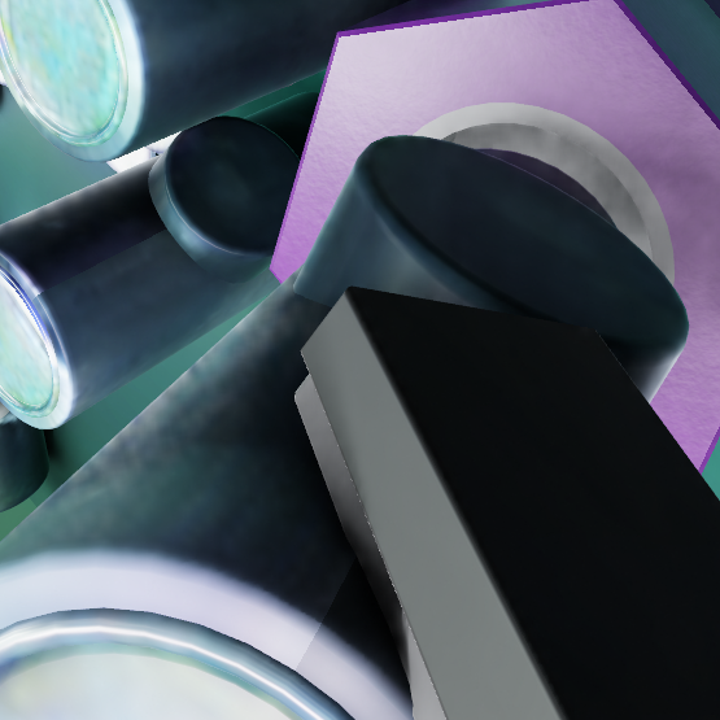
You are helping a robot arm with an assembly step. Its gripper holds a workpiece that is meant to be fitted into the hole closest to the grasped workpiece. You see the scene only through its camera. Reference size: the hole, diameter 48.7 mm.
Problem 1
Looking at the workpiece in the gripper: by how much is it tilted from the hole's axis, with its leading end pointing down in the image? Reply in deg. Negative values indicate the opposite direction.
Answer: +5
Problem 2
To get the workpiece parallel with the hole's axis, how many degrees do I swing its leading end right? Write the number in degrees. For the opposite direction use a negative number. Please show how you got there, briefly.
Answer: Leading end at (491, 286)
50 mm back along its center line: (412, 435)
If it were straight, that would be at (366, 458)
The difference has a component of 45.2 px right
At about 7.89 px/mm, that's 45.2 / 7.89 = 5.7 mm
Its tail end leans asin(5.7 / 50) = 7° that way, so its leading end points left
Final answer: +7
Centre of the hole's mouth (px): (514, 256)
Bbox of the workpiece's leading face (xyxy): [356, 146, 635, 420]
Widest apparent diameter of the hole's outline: 279 px
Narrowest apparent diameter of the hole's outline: 243 px
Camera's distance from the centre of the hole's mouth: 18.7 cm
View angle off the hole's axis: 28°
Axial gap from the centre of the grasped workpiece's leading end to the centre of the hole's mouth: 13.4 mm
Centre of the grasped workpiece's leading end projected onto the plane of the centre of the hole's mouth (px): (514, 254)
